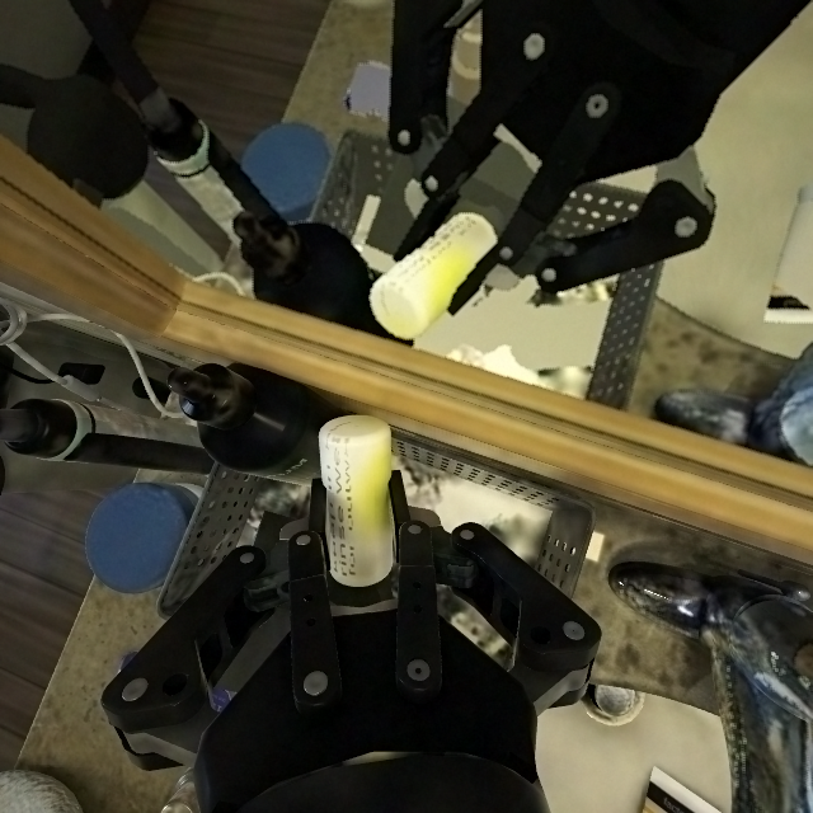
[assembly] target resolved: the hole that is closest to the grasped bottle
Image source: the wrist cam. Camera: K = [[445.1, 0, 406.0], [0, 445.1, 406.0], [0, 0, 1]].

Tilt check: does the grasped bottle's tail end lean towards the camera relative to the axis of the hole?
yes

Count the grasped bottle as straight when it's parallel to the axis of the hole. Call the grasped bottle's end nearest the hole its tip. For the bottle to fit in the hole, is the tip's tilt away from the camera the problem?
Yes

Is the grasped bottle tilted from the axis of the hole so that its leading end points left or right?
right

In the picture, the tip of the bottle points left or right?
right

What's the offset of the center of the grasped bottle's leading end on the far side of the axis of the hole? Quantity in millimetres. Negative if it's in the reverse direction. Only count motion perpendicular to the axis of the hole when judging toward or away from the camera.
-2.1

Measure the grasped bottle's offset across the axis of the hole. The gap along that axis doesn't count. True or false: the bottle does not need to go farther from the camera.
False

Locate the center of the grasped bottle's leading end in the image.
(361, 568)

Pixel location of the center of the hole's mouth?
(350, 590)

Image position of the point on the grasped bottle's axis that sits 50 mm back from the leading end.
(355, 481)

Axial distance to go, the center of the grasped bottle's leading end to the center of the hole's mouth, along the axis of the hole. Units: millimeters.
14.7 mm
